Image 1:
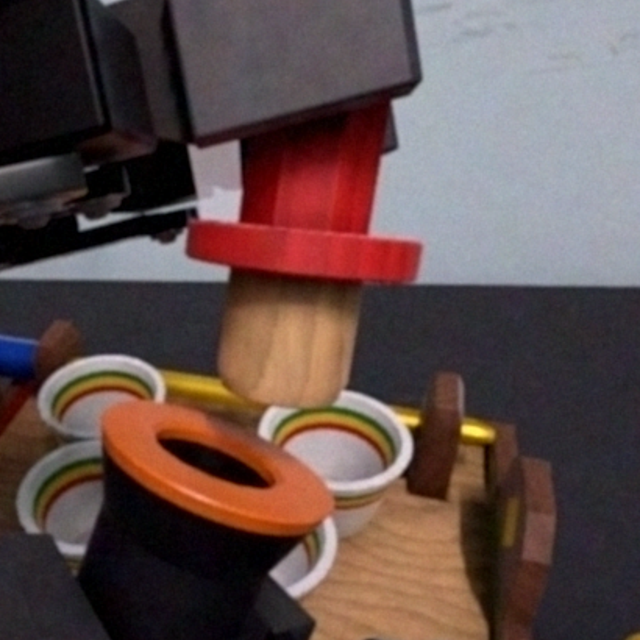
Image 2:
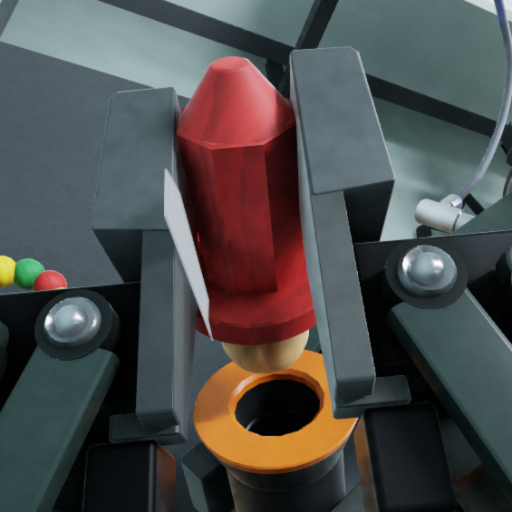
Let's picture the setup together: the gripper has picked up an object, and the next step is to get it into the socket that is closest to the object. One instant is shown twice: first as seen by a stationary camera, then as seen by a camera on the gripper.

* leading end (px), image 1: (277, 393)
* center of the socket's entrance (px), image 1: (216, 452)
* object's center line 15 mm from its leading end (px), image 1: (297, 257)
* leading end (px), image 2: (266, 343)
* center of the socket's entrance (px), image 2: (276, 399)
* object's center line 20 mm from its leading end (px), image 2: (253, 250)
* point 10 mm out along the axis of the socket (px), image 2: (269, 352)
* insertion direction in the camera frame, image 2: [0.10, 0.85, 0.52]
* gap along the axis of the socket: 9 mm
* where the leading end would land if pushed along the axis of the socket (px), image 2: (272, 384)
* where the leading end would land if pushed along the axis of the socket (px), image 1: (248, 463)

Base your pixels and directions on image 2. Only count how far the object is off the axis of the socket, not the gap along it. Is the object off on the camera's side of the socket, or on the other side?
the other side

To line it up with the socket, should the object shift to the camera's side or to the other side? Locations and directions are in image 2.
the camera's side

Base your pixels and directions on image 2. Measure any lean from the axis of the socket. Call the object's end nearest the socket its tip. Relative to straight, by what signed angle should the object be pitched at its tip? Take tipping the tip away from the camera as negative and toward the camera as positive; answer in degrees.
+13°

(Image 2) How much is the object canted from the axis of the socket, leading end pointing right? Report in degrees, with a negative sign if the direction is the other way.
-1

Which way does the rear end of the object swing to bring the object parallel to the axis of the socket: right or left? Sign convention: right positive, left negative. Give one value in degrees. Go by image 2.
-1

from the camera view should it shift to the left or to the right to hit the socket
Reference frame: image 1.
to the left

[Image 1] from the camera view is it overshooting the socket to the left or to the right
to the right
